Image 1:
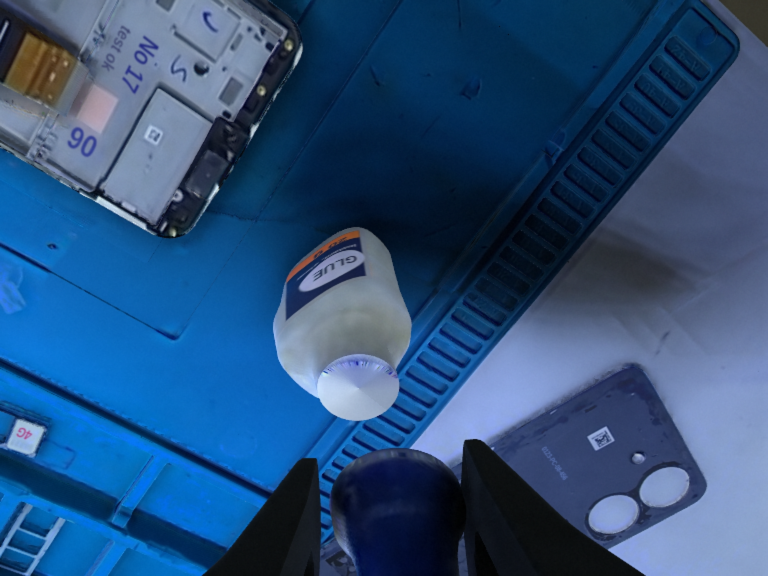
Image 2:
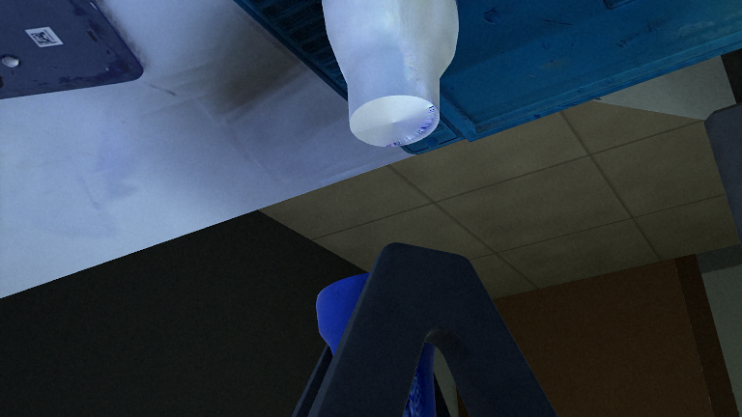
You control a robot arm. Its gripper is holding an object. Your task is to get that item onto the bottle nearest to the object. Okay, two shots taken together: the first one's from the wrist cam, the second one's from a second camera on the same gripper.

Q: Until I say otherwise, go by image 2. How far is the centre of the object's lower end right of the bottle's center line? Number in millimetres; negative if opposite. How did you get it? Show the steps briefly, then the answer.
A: Leading end at (379, 293), bottle at (393, 122)
Gap along the axis ≈ 32.7 mm
Pushed straight on, it lands at (372, 133)
Its miss has a component of 22.4 px left
Scale that way ≈ 5.24 px/mm
Offset = 22.4 / 5.24 = 4.3 mm
Final answer: -4.3
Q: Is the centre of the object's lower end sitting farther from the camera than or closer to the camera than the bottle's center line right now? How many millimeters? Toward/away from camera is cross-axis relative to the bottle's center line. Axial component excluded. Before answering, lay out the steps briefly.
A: Image 2: leading end at (379, 293), bottle at (393, 122)
Image 1: leading end at (395, 498), bottle at (358, 388)
Let g be the gap along the axis, d the offset away from image 2's camera, and s the offset to the right in image 2
s ≈ -4.3 mm
In image 2 it looks 29.0 mm out along the axis: 0.83 g + 0.56 d + 0.01 s = 29.0
In image 1 it looks 4.7 mm across the axis (right is positive): 0.93 d - 0.37 s = 4.7
Solving: g = 32.7 mm, d = 3.3 mm
Final answer: 3.3 mm farther
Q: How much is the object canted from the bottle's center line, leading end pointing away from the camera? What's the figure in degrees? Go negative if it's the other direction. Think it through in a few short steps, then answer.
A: Leading end at (379, 293)
10 mm back along its center line: (385, 350)
If it were straight, that would be at (382, 350)
The difference has a component of 0.4 px farther from the camera
At about 1.65 px/mm, that's 0.4 / 1.65 = 0.2 mm
Its tail end leans asin(0.2 / 10) = 1° that way, so its leading end points closer to the camera
Final answer: -1
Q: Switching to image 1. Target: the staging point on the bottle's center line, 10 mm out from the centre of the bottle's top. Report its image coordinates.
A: (360, 414)
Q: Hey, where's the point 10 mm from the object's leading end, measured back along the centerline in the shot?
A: (401, 538)
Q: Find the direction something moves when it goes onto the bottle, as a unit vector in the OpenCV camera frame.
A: [-0.08, -0.38, 0.92]
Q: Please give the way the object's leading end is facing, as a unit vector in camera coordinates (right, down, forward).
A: [-0.08, -0.33, 0.94]
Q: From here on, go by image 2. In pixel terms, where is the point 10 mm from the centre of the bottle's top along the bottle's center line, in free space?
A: (396, 168)
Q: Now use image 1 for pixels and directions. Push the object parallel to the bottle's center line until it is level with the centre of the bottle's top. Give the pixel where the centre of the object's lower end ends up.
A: (380, 397)
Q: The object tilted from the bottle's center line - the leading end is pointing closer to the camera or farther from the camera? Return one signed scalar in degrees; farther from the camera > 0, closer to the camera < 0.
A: 3
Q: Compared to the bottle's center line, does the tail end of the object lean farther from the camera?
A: no
